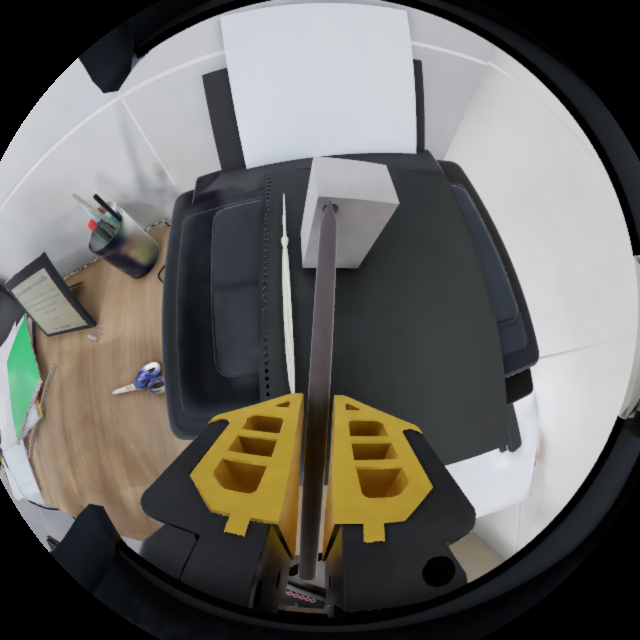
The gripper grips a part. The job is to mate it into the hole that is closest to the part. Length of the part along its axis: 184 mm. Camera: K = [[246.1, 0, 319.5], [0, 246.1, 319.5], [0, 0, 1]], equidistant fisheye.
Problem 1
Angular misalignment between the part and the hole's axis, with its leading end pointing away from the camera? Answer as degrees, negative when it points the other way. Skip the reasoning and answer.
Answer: +1

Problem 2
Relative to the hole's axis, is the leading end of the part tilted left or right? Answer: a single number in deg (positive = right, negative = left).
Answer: +8

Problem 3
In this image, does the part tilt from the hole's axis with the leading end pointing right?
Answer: Yes

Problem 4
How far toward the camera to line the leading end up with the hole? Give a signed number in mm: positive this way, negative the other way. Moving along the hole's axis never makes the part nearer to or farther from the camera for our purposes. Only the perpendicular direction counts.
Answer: -8.7
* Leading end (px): (329, 201)
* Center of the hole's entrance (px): (330, 209)
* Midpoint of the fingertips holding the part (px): (318, 401)
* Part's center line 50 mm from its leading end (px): (324, 290)
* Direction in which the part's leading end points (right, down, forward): [0.06, -0.97, 0.25]
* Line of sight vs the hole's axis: 50 degrees
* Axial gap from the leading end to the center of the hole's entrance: 1.6 mm
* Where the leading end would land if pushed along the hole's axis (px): (329, 198)
